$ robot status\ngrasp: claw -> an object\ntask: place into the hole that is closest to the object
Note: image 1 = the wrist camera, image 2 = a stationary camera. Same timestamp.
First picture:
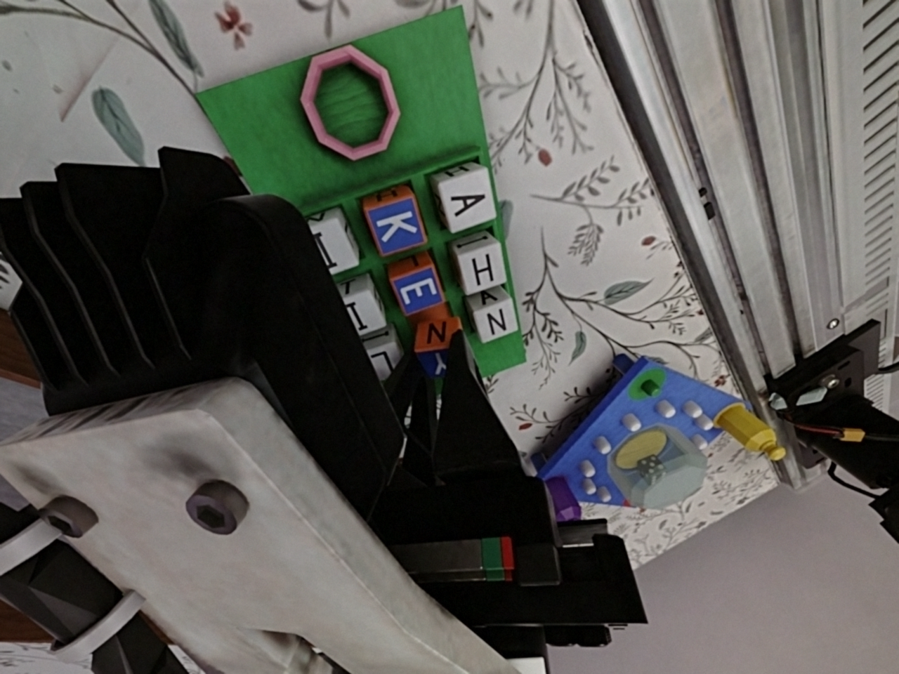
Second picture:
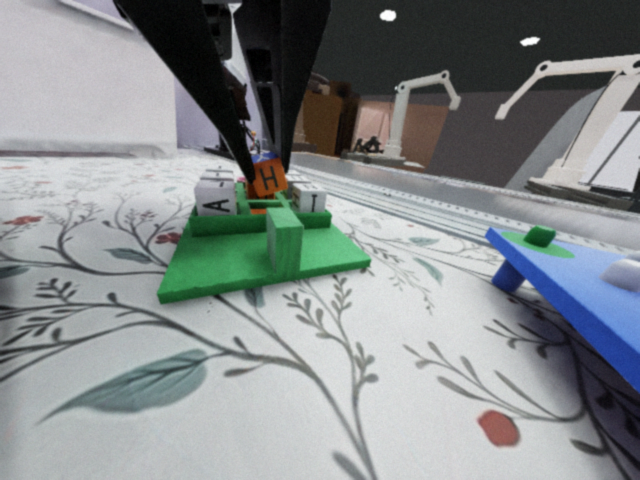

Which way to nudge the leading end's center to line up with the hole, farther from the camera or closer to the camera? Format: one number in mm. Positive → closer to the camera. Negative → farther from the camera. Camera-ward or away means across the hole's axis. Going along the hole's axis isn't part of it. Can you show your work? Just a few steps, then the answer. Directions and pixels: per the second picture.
The second picture: leading end at (271, 188), hole at (267, 207)
The first picture: leading end at (443, 333), hole at (433, 327)
Let g be the gap along the axis, d the offset away from the second picture's camera, and s the offset to the right in the second picture
s ≈ 2.8 mm
In the second picture it looks 13.1 mm out along the axis: 0.94 g + 0.33 d = 13.1
In the first picture it looks 4.3 mm out along the axis: 0.54 g - 0.83 d + 0.14 s = 4.3
Solving: g = 12.7 mm, d = 3.5 mm
=> 3.5

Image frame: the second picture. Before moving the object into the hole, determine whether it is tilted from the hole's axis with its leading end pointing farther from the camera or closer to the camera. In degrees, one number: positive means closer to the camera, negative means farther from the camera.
-8

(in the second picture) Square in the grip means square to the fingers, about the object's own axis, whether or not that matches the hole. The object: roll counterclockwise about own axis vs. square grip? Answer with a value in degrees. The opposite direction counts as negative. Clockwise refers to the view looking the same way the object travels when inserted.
-8

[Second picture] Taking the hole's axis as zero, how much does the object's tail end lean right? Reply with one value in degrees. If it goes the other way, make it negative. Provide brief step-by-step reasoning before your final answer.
Leading end at (271, 188)
20 mm back along its center line: (261, 157)
If it were straight, that would be at (271, 156)
The difference has a component of 9.4 px left
At about 1.68 px/mm, that's 9.4 / 1.68 = 5.6 mm
Its tail end leans asin(5.6 / 20) = 16° that way, so its leading end points right
=> -16

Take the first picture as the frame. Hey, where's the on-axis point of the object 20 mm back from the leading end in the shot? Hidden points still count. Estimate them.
(440, 363)

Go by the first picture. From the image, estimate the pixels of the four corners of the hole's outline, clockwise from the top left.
(405, 317), (448, 301), (460, 337), (419, 352)

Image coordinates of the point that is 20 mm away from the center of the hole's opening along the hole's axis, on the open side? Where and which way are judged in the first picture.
(441, 348)

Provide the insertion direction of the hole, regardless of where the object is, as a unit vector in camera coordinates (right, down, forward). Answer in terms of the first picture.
[-0.23, -0.53, 0.82]

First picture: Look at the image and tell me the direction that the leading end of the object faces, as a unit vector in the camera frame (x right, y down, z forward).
[0.04, -0.68, 0.73]

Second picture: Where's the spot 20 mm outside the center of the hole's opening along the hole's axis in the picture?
(266, 177)

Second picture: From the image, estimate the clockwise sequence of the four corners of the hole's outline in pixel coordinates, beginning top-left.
(247, 202), (280, 201), (288, 212), (250, 214)

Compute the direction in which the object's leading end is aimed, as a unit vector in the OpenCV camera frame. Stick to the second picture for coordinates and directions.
[0.13, 0.76, 0.63]

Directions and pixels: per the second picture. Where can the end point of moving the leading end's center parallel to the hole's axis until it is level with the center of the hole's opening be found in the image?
(271, 205)

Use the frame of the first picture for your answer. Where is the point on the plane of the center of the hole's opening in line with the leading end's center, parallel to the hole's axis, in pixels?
(438, 320)
